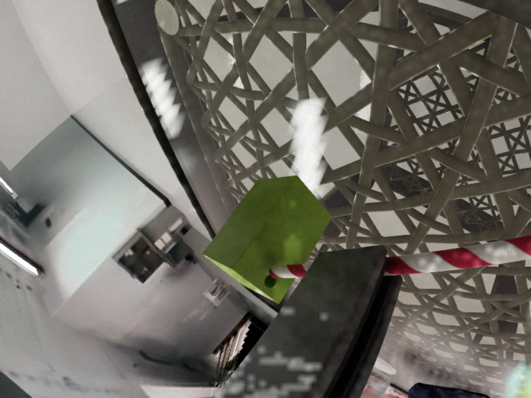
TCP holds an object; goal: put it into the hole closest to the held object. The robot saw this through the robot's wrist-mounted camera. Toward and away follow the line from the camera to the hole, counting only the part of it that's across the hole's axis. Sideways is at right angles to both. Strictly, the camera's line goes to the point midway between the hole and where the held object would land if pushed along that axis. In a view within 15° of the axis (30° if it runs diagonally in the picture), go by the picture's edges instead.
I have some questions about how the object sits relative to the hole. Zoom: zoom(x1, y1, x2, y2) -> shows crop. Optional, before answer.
zoom(220, 220, 320, 320)
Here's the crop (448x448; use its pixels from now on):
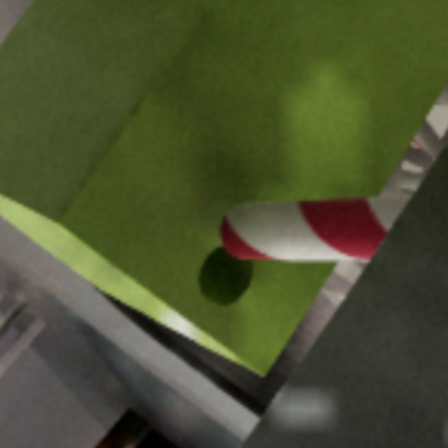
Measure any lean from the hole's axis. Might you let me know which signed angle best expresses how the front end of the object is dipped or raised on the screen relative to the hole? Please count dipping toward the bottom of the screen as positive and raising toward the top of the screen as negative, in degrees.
+13°
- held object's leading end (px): [243, 230]
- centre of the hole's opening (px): [226, 275]
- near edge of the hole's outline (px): [201, 265]
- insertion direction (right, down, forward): [-0.54, 0.00, 0.84]
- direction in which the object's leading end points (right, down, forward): [-0.59, 0.21, 0.78]
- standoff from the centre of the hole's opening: 1.7 mm
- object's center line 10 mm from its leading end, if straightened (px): [295, 250]
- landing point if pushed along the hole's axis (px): [234, 227]
